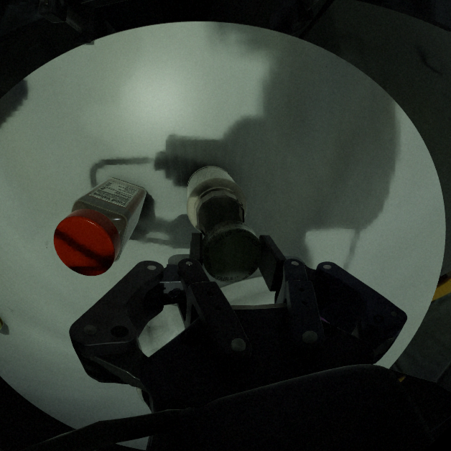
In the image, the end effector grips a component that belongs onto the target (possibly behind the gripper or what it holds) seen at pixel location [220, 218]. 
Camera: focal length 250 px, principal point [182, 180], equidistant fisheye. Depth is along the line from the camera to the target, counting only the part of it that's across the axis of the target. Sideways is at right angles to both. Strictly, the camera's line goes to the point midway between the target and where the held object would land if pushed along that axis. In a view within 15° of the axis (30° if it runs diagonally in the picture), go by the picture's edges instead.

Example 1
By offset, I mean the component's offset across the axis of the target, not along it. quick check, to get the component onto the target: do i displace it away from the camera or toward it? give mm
toward the camera, 19.8 mm
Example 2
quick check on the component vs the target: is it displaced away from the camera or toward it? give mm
away from the camera, 19.8 mm
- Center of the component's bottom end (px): [230, 247]
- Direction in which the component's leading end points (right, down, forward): [0.03, -0.15, 0.99]
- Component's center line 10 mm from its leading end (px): [232, 254]
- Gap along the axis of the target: 7.1 mm
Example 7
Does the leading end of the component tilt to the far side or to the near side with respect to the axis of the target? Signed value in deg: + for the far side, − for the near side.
3
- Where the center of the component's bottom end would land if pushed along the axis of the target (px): [228, 243]
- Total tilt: 4°
